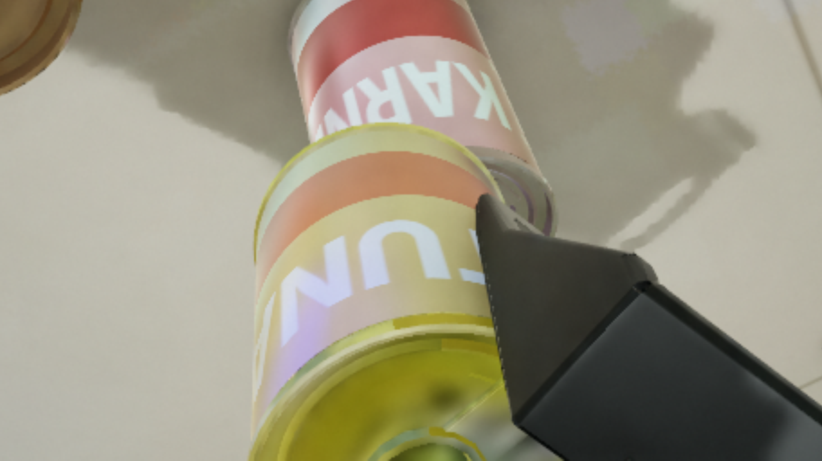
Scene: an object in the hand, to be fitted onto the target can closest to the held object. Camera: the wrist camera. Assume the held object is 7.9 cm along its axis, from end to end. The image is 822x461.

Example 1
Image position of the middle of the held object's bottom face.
[382, 240]

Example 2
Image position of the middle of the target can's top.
[447, 242]

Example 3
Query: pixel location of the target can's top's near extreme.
[426, 163]

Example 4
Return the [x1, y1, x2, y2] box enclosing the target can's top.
[333, 157, 559, 317]

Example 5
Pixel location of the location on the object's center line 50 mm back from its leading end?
[409, 377]

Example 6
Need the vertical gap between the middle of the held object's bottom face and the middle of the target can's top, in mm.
12 mm

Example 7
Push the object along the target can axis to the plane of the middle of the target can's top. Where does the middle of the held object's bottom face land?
[371, 200]

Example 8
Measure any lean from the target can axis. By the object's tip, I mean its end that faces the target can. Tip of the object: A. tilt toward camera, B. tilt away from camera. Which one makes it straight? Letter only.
A

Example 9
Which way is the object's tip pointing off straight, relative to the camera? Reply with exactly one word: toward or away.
away

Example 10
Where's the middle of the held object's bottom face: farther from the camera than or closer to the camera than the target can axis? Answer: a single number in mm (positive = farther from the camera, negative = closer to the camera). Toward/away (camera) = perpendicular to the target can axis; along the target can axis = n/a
-21

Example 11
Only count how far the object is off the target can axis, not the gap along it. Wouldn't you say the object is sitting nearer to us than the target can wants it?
Yes

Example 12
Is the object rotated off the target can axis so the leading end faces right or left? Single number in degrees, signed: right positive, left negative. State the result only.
0.8
